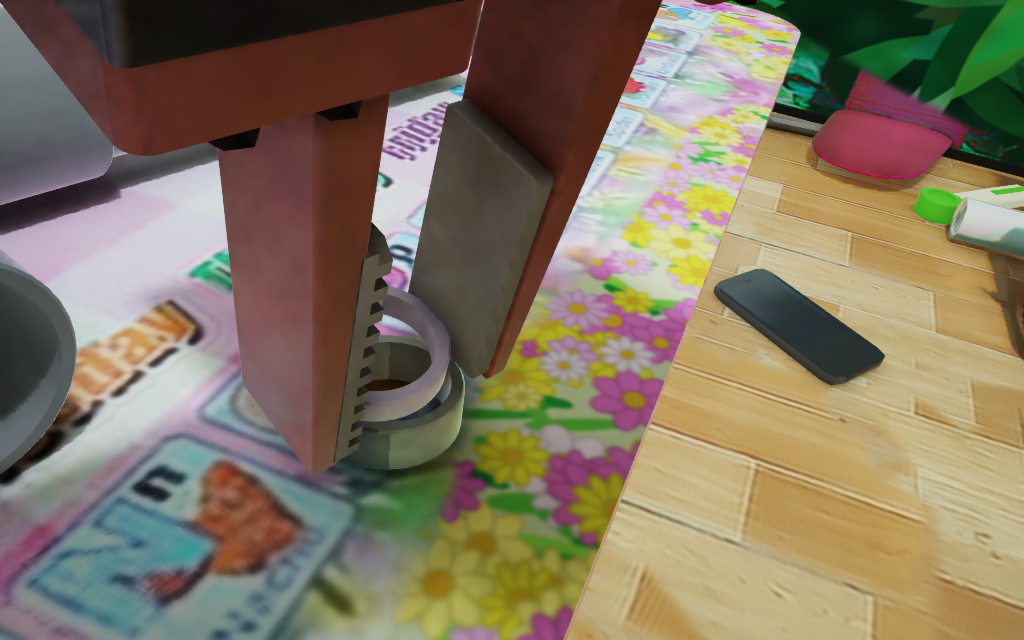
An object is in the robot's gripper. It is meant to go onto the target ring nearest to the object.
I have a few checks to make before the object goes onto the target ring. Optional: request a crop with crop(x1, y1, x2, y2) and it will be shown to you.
crop(210, 180, 610, 580)
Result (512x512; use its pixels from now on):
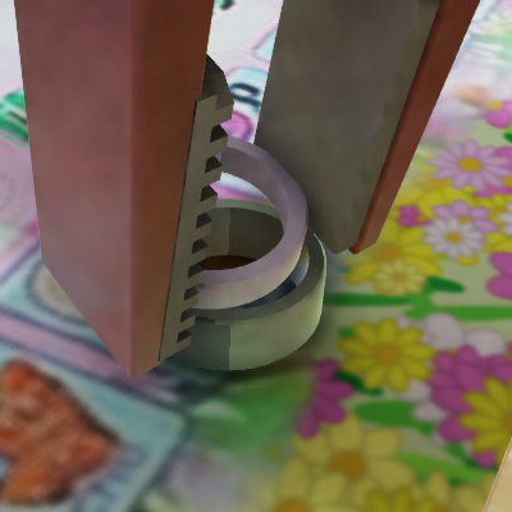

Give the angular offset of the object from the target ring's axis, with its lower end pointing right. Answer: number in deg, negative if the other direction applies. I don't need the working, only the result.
-4.9

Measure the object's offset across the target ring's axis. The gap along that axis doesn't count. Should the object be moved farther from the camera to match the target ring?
Yes

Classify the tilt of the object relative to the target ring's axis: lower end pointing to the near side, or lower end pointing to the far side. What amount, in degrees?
Far side, 12.4°

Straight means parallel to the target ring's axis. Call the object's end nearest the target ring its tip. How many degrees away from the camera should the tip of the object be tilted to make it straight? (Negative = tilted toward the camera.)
-12.4°
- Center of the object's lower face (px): [204, 228]
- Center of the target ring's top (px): [230, 255]
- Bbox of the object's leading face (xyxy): [102, 155, 302, 311]
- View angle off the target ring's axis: 49.8°
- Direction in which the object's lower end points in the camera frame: [-0.23, 0.65, 0.72]
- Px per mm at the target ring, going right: 8.0
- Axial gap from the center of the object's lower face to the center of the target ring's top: 5.9 mm
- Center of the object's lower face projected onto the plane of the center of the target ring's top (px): [203, 265]
